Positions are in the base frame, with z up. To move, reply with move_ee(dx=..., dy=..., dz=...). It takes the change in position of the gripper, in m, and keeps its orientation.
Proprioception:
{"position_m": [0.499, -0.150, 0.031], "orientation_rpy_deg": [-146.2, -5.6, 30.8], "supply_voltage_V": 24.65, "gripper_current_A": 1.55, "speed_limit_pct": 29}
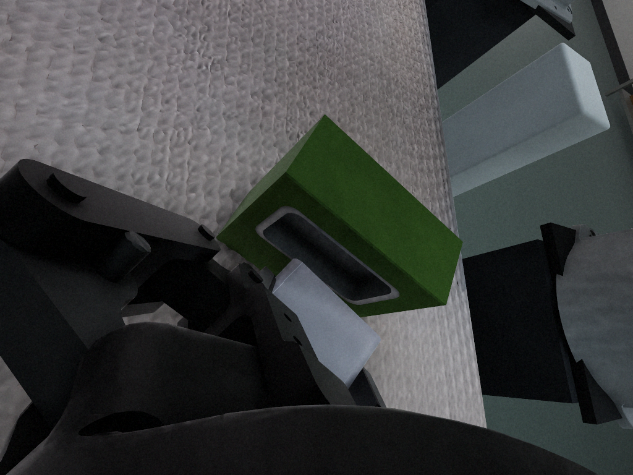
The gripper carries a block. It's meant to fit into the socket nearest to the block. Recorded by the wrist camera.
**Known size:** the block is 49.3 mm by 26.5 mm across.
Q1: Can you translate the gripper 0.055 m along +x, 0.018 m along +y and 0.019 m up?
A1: move_ee(dx=0.055, dy=0.018, dz=0.019)
